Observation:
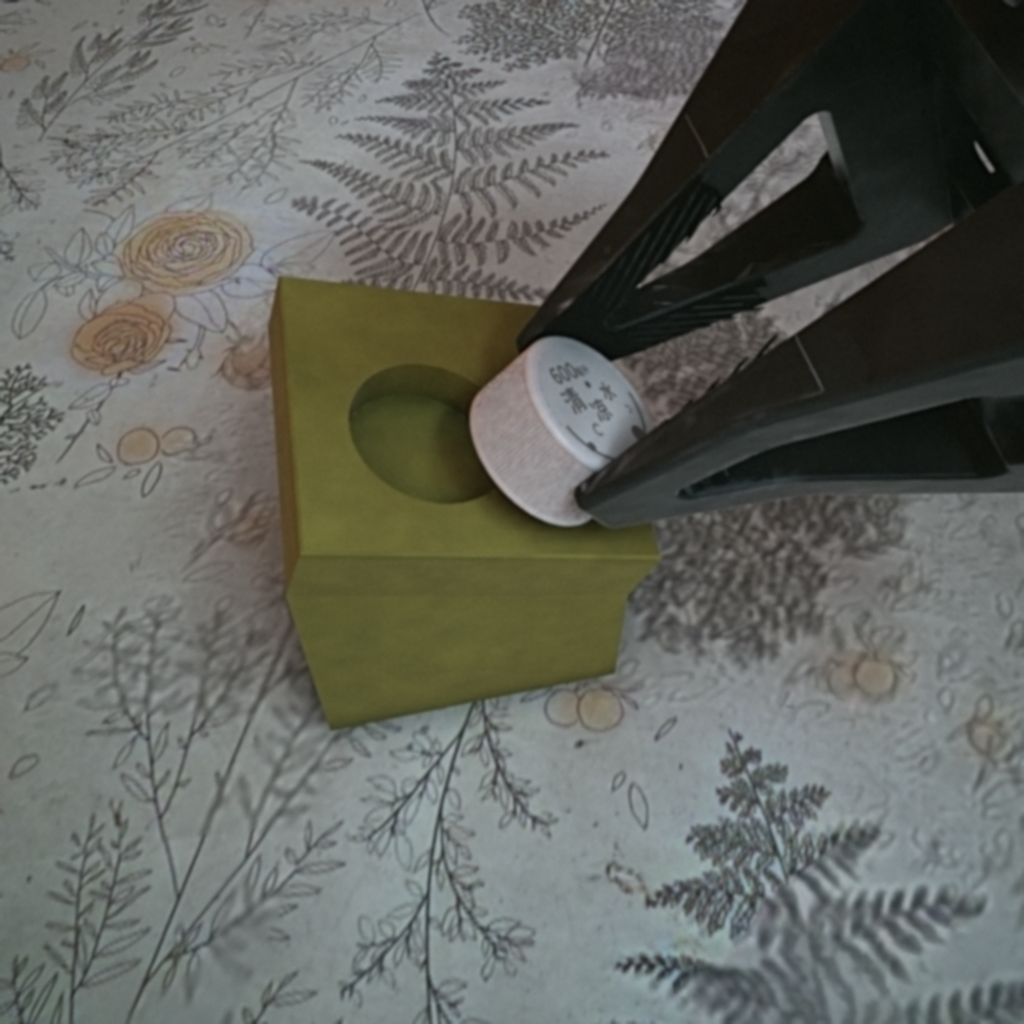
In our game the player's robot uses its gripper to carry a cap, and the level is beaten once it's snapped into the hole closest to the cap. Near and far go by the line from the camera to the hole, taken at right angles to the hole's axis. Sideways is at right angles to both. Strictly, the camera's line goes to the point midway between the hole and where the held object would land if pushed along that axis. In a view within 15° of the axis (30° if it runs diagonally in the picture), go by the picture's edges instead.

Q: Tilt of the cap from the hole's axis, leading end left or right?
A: left
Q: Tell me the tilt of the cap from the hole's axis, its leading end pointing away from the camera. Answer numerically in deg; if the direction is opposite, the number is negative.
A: -11
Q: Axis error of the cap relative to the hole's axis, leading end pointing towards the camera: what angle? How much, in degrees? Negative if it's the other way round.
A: 11
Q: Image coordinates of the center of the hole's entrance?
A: [433, 431]
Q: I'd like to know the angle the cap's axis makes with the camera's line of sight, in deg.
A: 55
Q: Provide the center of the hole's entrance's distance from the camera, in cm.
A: 17.8 cm
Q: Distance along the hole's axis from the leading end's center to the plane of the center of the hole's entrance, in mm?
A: 6.0 mm
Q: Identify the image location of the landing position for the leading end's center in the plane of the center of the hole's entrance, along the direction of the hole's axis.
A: [525, 471]
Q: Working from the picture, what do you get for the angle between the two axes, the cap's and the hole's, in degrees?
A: 18
